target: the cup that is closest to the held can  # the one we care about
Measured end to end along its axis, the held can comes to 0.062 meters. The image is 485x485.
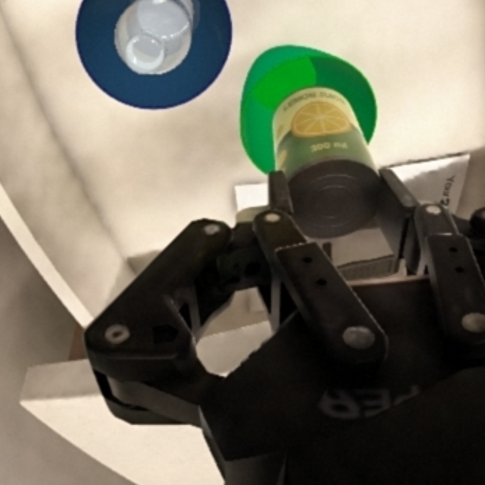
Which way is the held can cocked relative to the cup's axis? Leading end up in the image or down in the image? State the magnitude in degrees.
7° up

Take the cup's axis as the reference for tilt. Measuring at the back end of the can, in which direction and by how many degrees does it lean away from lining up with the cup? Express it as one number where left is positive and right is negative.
+7°

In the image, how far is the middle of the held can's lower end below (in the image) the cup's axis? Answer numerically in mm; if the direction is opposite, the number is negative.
-5.2

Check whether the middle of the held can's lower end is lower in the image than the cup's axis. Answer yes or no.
no

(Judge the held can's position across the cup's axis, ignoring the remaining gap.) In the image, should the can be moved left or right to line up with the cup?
Right

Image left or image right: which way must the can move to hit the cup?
Image right

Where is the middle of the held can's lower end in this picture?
(313, 121)

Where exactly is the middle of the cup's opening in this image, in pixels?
(311, 124)

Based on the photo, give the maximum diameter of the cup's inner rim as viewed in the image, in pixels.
136

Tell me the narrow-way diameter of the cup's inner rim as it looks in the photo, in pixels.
121

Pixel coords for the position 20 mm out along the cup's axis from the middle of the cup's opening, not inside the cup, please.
(321, 140)

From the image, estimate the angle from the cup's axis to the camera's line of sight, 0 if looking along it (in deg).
28

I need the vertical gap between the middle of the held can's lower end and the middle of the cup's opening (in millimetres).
8.9

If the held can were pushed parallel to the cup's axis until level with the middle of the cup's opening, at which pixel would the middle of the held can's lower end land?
(308, 115)

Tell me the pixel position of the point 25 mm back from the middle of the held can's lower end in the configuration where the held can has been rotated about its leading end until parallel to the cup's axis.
(326, 143)
